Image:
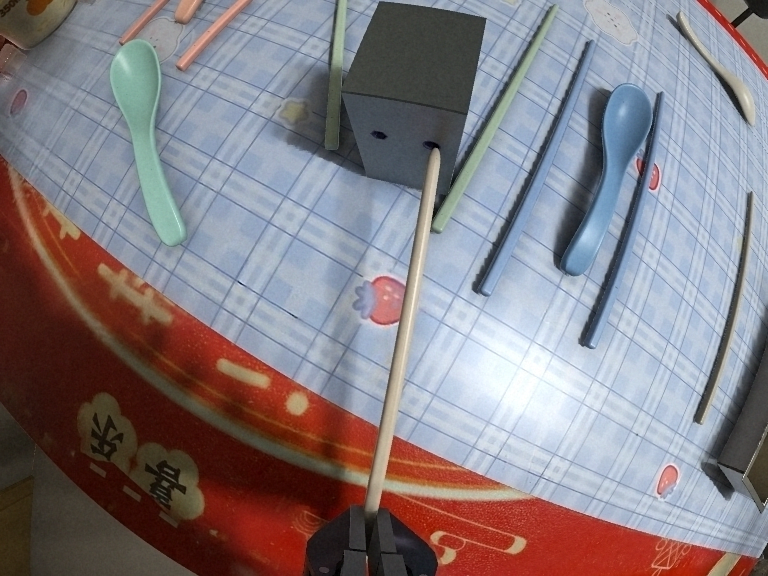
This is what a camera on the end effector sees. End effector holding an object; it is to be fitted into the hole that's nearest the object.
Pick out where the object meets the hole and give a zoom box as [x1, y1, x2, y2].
[380, 110, 480, 210]
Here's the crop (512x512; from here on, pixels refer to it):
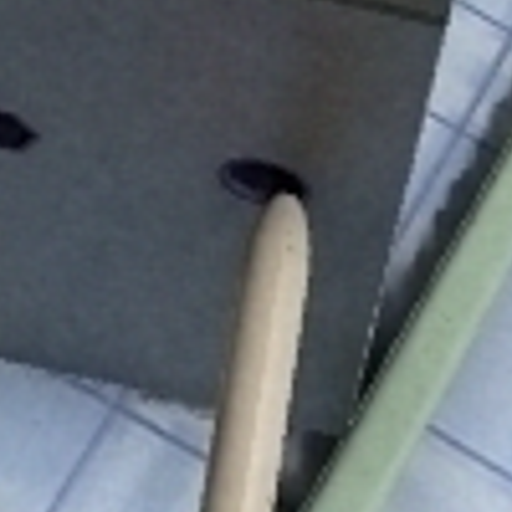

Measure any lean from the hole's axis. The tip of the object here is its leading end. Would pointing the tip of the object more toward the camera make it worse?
Yes

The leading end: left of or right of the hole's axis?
right

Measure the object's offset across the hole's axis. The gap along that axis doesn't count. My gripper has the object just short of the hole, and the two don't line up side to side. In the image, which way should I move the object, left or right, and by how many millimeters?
Left, 1.7 mm

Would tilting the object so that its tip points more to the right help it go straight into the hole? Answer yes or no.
yes

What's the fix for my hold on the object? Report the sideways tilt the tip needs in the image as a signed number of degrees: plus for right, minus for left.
4.8°
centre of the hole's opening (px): (265, 183)
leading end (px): (286, 193)
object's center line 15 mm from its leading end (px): (258, 373)
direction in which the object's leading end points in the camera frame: [0.17, -0.98, -0.04]

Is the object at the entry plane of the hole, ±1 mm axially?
yes
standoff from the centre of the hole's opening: 0.3 mm
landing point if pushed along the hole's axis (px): (286, 190)
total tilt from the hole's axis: 8.6 deg
